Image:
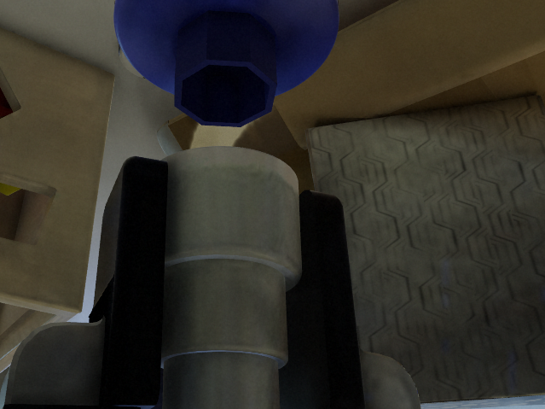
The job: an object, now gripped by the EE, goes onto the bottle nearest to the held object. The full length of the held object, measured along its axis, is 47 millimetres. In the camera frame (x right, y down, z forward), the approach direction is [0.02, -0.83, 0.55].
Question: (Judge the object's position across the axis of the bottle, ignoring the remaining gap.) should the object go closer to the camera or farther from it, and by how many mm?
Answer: farther from the camera, 5.1 mm
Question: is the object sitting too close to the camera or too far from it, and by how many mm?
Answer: too close to the camera, 5.1 mm
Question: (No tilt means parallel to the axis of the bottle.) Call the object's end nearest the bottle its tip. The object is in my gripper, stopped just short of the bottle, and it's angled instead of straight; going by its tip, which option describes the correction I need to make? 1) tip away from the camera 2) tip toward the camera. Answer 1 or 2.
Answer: 1
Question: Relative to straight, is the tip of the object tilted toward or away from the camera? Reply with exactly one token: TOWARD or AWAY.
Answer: TOWARD
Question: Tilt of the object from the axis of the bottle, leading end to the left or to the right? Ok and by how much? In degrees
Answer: left, 0.7°
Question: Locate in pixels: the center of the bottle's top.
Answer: (224, 96)
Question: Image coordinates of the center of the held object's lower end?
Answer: (220, 184)
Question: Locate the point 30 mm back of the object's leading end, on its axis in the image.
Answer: (219, 356)
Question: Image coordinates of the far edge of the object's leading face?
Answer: (220, 216)
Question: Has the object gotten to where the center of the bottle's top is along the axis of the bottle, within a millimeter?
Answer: no
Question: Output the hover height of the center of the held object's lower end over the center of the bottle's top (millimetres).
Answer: 24.7 mm
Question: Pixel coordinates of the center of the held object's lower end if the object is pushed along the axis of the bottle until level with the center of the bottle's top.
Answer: (222, 79)
